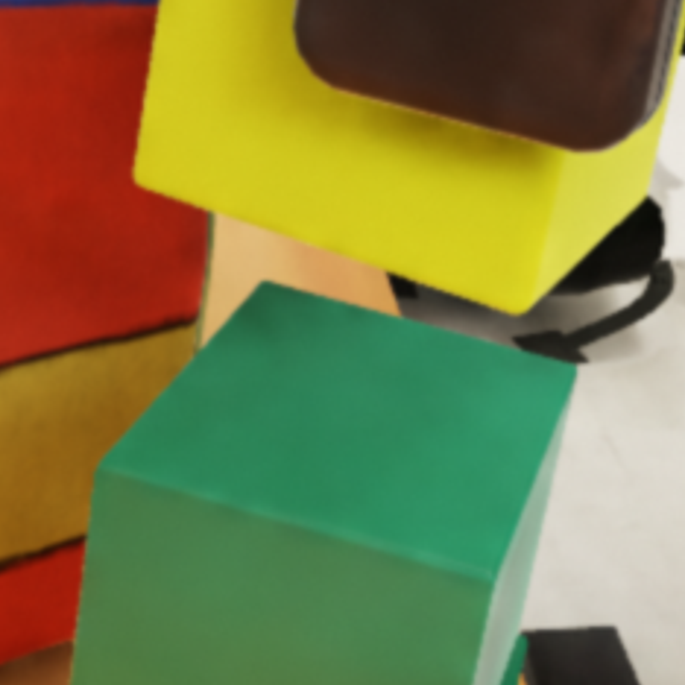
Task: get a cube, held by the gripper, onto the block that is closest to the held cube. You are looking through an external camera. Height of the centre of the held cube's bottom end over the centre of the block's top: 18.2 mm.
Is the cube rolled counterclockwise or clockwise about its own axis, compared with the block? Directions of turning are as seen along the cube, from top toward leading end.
Clockwise

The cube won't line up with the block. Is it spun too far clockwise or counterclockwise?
It's spun 8° too far clockwise.

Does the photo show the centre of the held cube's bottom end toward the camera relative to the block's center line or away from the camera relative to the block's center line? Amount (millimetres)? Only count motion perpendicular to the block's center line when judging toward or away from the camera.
Away, 0.7 mm

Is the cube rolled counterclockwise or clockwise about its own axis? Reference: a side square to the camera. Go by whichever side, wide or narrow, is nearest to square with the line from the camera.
Clockwise

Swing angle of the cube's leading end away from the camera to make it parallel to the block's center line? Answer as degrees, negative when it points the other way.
5

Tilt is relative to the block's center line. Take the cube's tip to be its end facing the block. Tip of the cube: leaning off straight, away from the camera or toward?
Toward

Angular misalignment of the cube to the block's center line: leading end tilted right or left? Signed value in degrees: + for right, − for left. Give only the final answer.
-1

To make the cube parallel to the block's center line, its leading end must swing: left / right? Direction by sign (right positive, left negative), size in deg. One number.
1

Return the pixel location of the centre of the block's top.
(363, 405)

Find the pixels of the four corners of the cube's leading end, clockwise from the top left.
(124, 187), (332, 101), (647, 201), (521, 325)
